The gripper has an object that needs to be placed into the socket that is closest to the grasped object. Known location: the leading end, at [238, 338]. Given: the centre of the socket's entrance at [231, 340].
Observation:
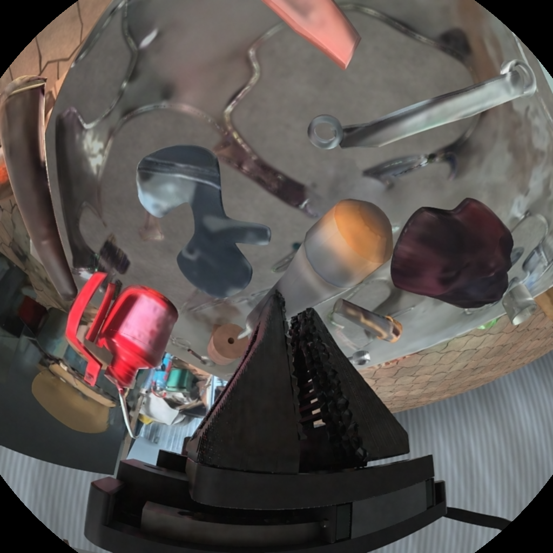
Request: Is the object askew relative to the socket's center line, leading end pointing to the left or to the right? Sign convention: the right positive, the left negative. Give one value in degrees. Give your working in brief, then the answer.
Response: Leading end at [238, 338]
50 mm back along its center line: [250, 328]
If it were straight, that would be at [251, 324]
The difference has a component of 0.9 px to the left
At about 1.16 px/mm, that's 0.9 / 1.16 = 0.8 mm
Its back end leans asin(0.8 / 50) = 1° that way, so its leading end points to the right
Answer: +1

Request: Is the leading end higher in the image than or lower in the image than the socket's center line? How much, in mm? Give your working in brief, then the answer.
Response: Leading end at [238, 338], socket at [231, 340]
Gap along the axis ≈ 19.1 mm
Pushed straight in, it lands at [234, 341]
Its miss has a component of 0.7 px toward the bottom of the picture
Scale that way ≈ 0.87 px/mm
Offset = 0.7 / 0.87 = 0.8 mm
Answer: 0.8 mm lower

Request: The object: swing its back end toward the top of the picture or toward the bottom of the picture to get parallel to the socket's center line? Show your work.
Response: Leading end at [238, 338]
50 mm back along its center line: [250, 328]
If it were straight, that would be at [251, 324]
The difference has a component of 4.0 px toward the bottom of the picture
At about 1.14 px/mm, that's 4.0 / 1.14 = 3.5 mm
Its back end leans asin(3.5 / 50) = 4° that way, so its leading end points toward the top of the picture
Answer: up
